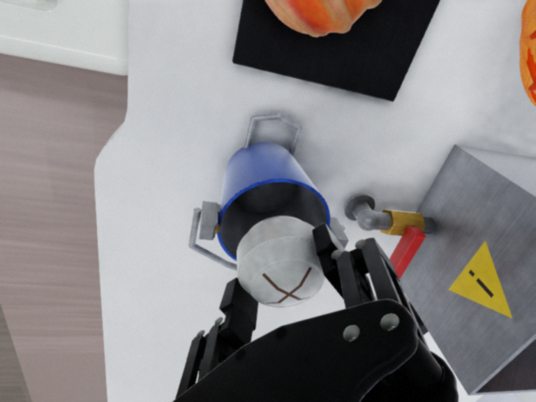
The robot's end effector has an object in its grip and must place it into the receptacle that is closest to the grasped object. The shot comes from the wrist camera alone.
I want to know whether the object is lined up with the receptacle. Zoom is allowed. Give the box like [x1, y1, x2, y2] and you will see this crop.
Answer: [150, 130, 330, 310]
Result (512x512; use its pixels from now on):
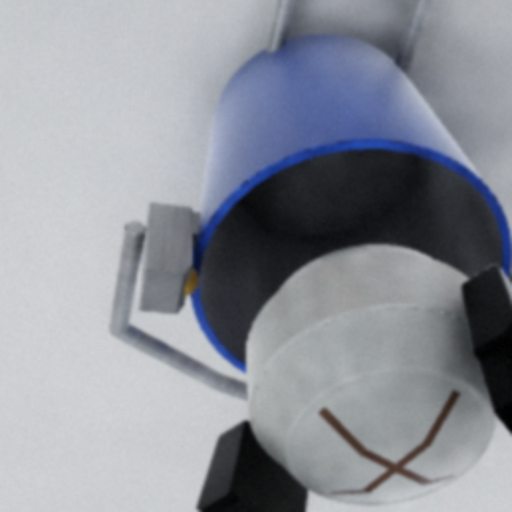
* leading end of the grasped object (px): (364, 318)
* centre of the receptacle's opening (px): (354, 281)
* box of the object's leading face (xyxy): [264, 240, 462, 386]
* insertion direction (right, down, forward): [-0.14, -0.56, 0.82]
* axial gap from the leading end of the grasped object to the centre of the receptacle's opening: 14 mm
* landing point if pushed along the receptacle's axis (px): (352, 270)
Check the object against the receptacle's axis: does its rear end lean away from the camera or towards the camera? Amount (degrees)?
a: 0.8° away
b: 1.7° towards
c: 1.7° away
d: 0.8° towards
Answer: c
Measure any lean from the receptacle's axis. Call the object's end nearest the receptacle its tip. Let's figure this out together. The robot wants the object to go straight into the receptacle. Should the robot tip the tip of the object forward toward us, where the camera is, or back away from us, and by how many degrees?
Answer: Back away from us, 1.7 degrees.
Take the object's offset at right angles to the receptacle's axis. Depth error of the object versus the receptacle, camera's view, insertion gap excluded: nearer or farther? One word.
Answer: nearer
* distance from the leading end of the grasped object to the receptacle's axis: 3 mm
